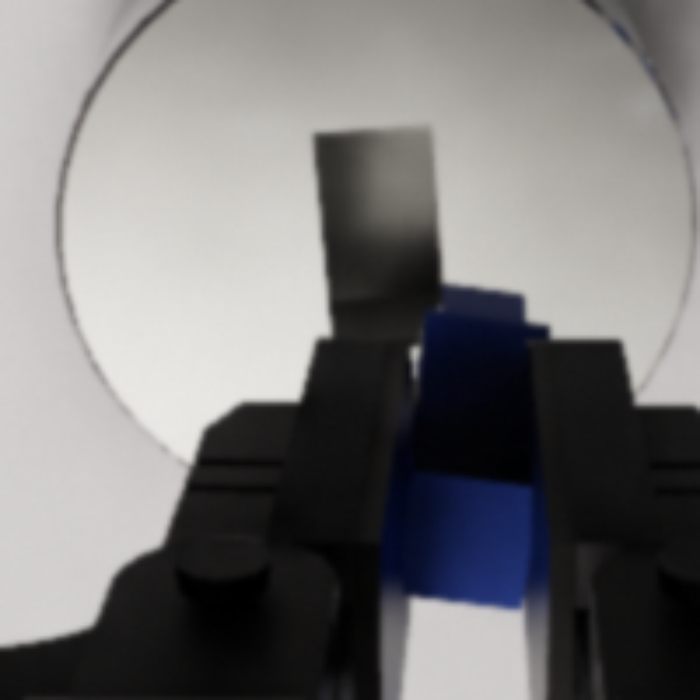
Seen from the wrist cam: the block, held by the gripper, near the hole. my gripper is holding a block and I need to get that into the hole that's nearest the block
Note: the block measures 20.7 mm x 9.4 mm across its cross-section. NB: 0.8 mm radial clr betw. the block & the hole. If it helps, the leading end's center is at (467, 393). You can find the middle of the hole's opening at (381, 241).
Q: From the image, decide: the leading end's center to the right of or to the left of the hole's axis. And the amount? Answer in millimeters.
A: 5.9 mm right

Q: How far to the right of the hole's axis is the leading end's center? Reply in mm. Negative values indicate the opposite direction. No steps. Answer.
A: 5.9

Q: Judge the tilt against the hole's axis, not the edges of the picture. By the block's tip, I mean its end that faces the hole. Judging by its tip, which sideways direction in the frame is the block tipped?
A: Right

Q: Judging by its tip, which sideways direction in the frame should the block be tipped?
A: Left

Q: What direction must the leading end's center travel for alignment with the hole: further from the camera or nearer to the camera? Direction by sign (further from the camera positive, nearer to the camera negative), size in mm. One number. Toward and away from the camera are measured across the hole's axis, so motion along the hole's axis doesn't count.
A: -0.5

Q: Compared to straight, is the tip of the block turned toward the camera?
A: No

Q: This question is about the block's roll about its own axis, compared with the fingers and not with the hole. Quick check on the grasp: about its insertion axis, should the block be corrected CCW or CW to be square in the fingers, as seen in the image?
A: CCW

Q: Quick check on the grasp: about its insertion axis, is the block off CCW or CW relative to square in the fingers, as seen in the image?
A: CW

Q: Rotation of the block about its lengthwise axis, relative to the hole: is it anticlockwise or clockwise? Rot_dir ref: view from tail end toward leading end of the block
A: clockwise

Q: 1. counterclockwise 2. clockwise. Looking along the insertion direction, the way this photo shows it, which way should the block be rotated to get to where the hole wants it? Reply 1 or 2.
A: 1
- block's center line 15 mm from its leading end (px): (467, 473)
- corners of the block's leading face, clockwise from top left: (443, 283), (524, 294), (490, 499), (411, 489)
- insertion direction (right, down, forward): [-0.10, -0.36, 0.93]
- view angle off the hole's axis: 21 degrees
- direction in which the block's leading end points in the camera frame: [-0.04, -0.33, 0.94]
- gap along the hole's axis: 34.8 mm
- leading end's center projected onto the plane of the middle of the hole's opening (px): (443, 239)
